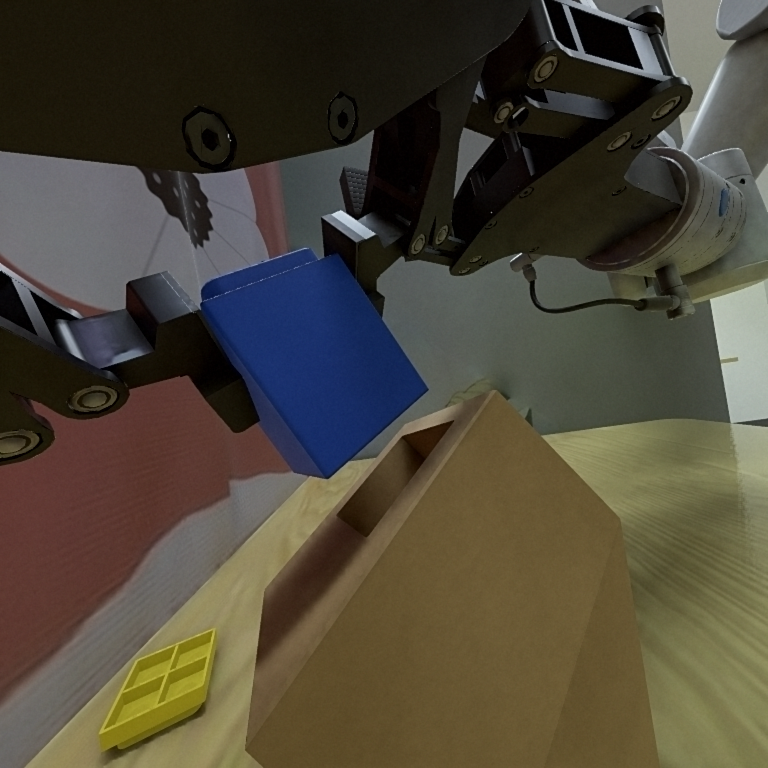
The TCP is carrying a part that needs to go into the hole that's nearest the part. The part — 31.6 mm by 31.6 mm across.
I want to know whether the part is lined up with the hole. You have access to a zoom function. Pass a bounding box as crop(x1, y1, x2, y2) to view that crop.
crop(230, 210, 630, 610)
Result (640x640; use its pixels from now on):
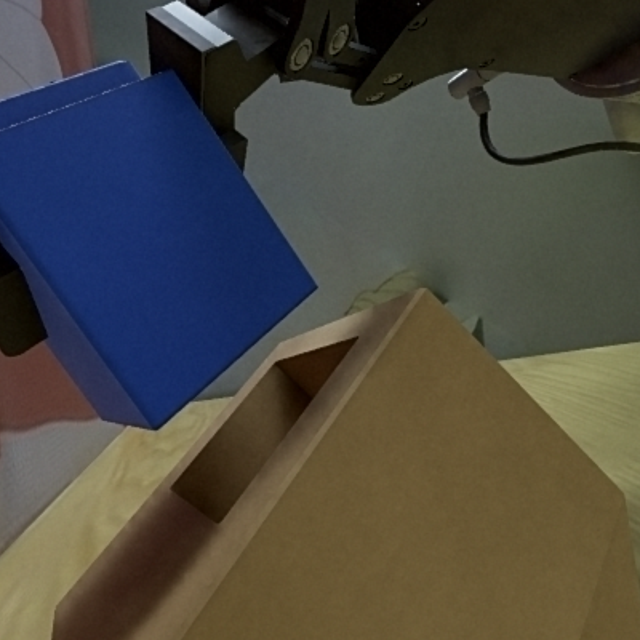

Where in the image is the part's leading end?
(203, 358)

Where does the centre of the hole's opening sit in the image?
(255, 419)

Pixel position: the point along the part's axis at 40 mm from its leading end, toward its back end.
(56, 149)

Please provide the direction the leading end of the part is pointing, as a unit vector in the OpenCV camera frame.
[0.56, 0.82, 0.09]

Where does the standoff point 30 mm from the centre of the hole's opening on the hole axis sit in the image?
(132, 295)

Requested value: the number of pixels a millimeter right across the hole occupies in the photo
5.9

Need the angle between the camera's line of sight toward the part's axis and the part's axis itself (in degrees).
79.7°

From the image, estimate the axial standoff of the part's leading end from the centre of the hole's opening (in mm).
14.2 mm

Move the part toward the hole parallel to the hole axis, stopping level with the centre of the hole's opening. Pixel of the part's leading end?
(264, 419)

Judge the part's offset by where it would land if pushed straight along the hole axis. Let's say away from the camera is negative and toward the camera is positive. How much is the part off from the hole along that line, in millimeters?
+4.2 mm

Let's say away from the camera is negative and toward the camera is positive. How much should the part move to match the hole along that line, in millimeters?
-4.2 mm

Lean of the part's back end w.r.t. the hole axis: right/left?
Right

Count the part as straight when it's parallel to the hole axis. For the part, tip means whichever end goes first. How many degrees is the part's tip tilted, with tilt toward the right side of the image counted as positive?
-9.3°

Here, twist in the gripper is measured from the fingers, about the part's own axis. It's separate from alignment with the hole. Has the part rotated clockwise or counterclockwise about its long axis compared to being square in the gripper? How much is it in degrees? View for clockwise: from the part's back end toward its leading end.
Counterclockwise, 5.1°

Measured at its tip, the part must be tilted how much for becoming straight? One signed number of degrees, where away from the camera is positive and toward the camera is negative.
-5.2°

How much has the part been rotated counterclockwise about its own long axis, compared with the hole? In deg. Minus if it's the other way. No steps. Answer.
+4.6

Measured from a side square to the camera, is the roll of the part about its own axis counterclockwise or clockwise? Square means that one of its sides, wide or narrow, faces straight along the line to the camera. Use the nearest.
Counterclockwise
